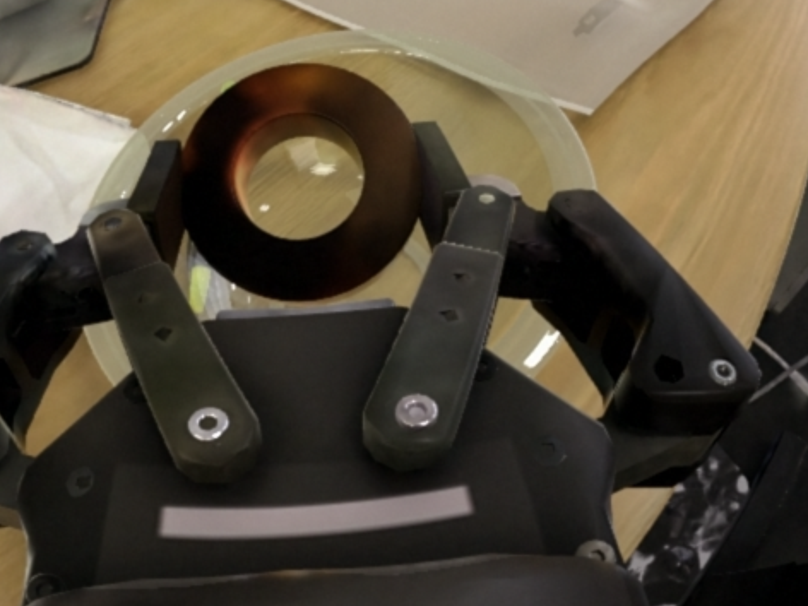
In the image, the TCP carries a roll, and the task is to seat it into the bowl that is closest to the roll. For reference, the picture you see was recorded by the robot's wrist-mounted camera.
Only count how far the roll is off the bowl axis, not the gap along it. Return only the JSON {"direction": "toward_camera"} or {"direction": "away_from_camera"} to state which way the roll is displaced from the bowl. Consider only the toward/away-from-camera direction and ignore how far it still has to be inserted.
{"direction": "toward_camera"}
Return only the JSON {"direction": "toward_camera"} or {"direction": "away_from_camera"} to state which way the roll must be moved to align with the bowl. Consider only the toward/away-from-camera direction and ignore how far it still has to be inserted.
{"direction": "away_from_camera"}
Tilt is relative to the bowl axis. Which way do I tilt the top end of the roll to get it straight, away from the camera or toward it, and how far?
Away from the camera, 25 degrees
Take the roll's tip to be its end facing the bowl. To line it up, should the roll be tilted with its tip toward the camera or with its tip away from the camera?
Tilt it 25° with its tip toward the camera.
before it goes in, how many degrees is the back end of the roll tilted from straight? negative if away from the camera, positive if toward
+25°
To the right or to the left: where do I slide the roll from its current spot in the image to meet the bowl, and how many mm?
To the right, 6 mm
